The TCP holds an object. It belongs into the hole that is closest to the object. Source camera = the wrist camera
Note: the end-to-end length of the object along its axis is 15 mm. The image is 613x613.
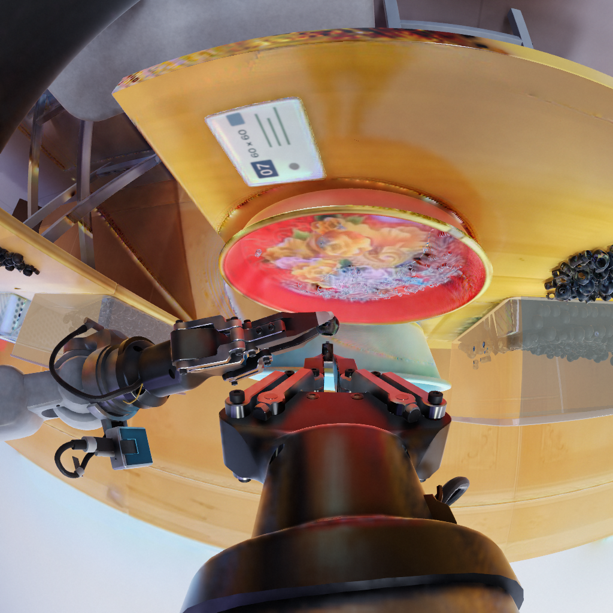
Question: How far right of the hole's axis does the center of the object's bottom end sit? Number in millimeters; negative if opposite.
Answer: +0.8
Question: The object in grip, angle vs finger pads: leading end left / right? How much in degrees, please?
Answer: 0 degrees
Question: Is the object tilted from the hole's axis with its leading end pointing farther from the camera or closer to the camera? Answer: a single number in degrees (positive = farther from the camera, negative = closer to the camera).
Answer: 0
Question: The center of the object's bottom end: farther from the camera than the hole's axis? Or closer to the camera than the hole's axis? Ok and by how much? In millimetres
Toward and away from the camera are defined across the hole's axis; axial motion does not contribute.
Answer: Can't tell exactly from this view: probably between 15.0 mm closer and 1.0 mm closer. A closer look or another angle would help.
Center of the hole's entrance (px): (327, 334)
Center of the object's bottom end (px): (327, 341)
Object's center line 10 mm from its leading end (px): (327, 354)
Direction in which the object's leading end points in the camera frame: [0.02, -0.95, 0.31]
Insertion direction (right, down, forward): [0.09, -0.95, 0.30]
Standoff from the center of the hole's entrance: 6.3 mm
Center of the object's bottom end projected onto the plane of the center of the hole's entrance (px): (328, 333)
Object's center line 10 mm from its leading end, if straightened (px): (326, 354)
